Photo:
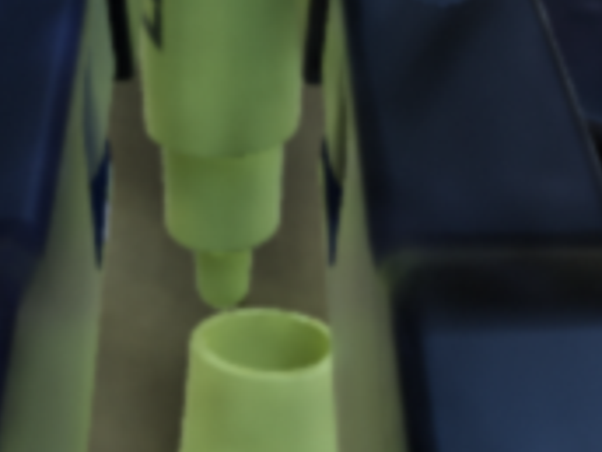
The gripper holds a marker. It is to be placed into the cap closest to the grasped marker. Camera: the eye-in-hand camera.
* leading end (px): [223, 310]
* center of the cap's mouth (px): [267, 340]
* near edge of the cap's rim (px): [267, 371]
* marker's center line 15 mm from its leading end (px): [222, 161]
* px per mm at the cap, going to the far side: 4.4
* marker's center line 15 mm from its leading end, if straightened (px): [231, 150]
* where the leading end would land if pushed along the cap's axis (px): [221, 338]
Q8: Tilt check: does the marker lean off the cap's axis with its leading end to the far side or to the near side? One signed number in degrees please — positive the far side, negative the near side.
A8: 13
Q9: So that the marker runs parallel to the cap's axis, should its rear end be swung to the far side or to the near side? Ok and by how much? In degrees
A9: 13 deg to the far side
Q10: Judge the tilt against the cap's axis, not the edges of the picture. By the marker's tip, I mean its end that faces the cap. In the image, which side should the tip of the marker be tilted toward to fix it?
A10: Left
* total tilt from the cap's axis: 13 deg
